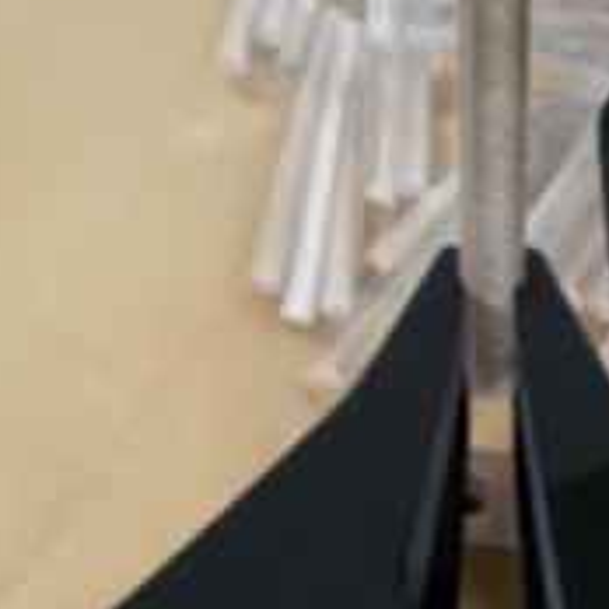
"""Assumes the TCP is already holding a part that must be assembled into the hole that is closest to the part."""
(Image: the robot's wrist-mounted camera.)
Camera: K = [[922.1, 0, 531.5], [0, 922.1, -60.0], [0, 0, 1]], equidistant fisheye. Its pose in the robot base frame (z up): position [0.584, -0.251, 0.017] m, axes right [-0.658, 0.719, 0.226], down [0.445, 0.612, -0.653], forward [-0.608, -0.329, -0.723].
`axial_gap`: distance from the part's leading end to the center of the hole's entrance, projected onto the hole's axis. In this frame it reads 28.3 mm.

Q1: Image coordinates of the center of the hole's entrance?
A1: (462, 493)
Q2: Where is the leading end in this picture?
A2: (492, 382)
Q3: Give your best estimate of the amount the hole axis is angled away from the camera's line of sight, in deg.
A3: 32
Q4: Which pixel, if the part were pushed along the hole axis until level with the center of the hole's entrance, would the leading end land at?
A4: (481, 506)
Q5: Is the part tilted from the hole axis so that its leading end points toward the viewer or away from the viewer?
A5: toward
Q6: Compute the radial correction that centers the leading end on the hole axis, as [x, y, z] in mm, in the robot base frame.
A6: [0.3, -3.1, -1.2]
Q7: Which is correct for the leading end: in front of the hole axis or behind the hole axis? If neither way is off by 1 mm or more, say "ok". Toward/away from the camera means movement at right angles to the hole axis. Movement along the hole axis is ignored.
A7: in front
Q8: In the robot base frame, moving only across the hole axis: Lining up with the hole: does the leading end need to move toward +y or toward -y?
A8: -y
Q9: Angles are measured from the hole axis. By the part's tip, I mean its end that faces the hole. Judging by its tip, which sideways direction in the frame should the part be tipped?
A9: Left
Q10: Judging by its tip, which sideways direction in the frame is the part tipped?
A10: Right
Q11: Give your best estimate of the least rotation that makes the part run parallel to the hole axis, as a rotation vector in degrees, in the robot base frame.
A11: [-8, 5, 0]
